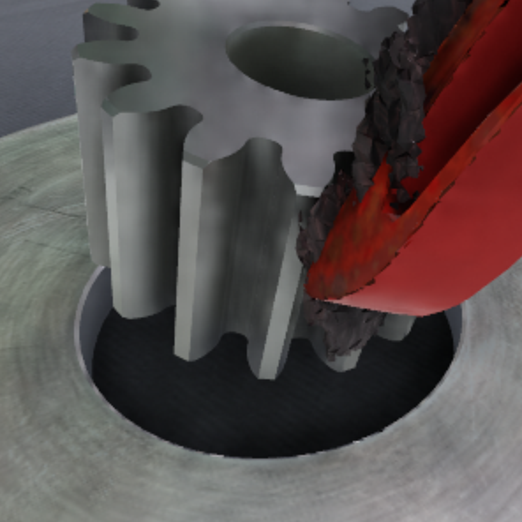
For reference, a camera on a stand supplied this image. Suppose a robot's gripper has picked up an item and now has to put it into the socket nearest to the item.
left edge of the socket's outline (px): (81, 301)
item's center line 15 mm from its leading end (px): (289, 141)
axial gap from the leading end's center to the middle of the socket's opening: 9 mm
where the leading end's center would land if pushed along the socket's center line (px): (273, 292)
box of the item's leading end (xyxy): [91, 140, 429, 381]
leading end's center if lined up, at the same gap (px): (274, 238)

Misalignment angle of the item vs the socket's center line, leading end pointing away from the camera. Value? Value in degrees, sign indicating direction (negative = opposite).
7

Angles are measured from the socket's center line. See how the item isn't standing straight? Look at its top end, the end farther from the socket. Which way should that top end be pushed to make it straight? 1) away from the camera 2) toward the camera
1
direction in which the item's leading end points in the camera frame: [-0.22, 0.71, 0.67]
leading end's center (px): (271, 239)
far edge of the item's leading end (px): (270, 142)
